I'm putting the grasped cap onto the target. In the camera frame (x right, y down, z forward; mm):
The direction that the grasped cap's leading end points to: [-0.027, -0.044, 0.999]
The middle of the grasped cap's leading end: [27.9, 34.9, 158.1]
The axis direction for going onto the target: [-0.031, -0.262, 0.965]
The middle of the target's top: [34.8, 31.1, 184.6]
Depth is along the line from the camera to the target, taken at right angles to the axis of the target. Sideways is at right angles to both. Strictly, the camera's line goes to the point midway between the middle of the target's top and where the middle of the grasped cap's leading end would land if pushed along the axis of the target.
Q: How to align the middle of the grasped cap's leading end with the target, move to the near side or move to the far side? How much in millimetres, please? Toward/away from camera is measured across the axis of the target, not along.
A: Far side, 6 mm

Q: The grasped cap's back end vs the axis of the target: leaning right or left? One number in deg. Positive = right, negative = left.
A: 5

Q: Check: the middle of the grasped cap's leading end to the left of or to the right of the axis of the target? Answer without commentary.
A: Left

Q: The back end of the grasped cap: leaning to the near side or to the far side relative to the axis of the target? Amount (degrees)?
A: Near side, 12 deg
